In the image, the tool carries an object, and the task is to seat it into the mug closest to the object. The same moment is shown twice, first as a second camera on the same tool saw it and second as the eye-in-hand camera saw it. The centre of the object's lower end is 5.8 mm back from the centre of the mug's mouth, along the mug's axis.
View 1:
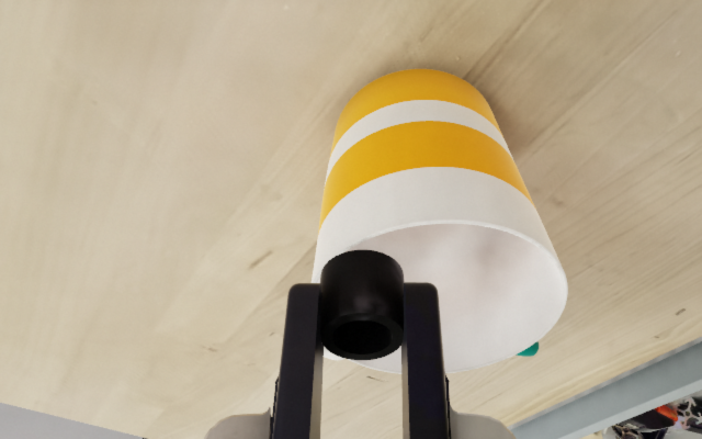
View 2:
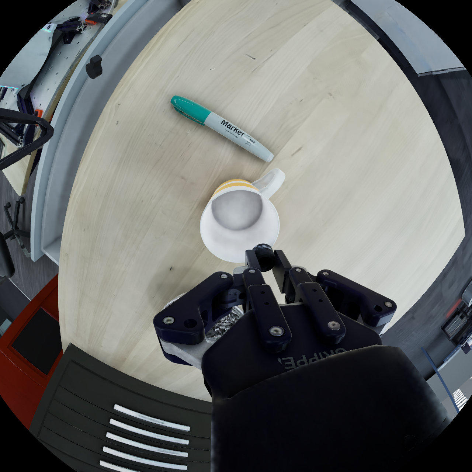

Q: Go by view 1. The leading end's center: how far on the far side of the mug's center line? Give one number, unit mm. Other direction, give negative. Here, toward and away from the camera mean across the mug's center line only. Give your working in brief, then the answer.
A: View 1: leading end at [361, 278], mug at [434, 311]
View 2: leading end at [262, 253], mug at [240, 228]
Let g be the gap along the axis, d the offset away from view 1's camera, and s the offset to the right in view 1
s ≈ -18.3 mm
In view 1 it looks -9.6 mm out along the axis: 0.82 g + 0.58 d + 0.05 s = -9.6
In view 2 it looks 24.5 mm out along the axis: 0.39 g - 0.92 d - 0.04 s = 24.5
Solving: g = 5.9 mm, d = -23.3 mm
So: -23.3
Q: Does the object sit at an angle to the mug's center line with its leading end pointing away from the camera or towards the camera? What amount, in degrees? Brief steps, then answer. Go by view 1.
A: If it were straight, the object would be seen about 50° from end-on
It's seen about 49° from end-on
Its back end leans 50 - 49 = 1° towards the camera, so its leading end points away from the camera
So: away, 1°
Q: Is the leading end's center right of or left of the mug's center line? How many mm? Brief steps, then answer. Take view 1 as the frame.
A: Leading end at [361, 278], mug at [434, 311]
Gap along the axis ≈ 5.8 mm
Pushed straight in, it lands at [361, 260]
Its miss has a component of 68.4 px left
Scale that way ≈ 3.73 px/mm
Offset = 68.4 / 3.73 = 18.3 mm
So: left, 18.3 mm
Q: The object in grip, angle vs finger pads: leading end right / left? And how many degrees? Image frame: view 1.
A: 0°
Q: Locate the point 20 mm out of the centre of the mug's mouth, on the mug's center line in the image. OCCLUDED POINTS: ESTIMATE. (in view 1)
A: [443, 376]
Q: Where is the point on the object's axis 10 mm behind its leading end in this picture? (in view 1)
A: [362, 311]
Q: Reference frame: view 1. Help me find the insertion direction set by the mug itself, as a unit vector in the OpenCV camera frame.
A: [0.01, -0.69, 0.73]
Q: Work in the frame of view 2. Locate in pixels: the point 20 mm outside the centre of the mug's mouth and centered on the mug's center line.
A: [241, 238]
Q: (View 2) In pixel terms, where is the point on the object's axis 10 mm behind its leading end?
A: [263, 259]
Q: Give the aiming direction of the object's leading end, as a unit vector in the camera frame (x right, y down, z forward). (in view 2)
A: [-0.03, -0.44, 0.90]
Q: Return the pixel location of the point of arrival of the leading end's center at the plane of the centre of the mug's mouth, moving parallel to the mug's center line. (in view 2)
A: [261, 250]
